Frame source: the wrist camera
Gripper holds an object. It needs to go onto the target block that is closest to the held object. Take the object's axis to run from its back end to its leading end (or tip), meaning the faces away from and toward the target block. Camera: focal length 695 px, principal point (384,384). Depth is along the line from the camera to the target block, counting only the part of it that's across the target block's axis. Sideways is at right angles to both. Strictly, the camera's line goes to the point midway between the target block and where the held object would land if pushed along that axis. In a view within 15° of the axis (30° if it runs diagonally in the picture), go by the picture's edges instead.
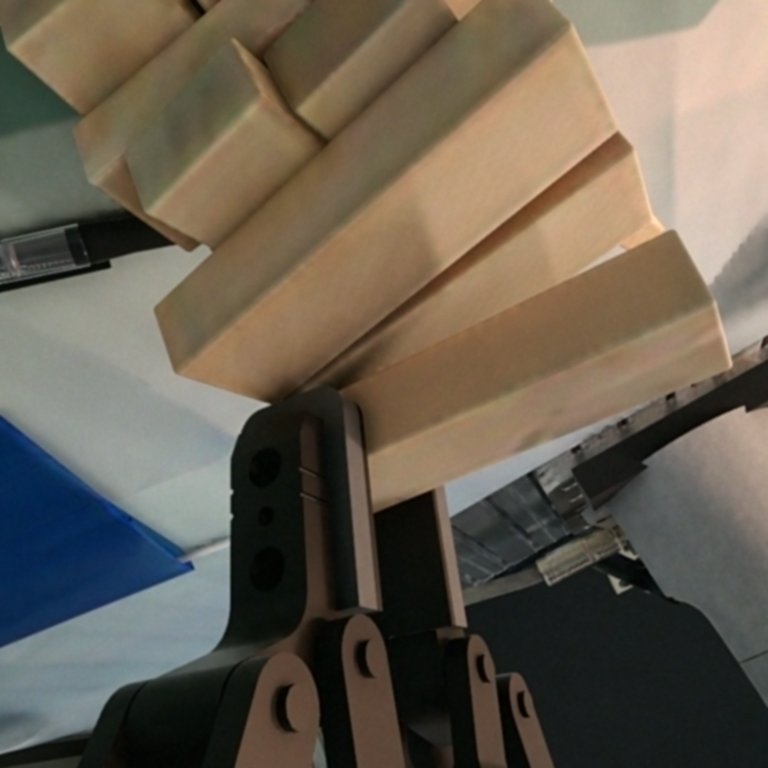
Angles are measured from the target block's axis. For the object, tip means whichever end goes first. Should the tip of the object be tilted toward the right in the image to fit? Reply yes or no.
no
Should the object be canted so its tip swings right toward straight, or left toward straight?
Left
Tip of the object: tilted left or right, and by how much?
Right by 11°
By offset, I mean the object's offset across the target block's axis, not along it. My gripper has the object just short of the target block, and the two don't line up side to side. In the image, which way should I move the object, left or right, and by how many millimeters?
Right, 3 mm
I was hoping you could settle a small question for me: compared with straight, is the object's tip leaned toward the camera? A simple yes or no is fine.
No
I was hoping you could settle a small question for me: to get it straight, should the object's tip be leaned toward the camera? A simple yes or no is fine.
Yes
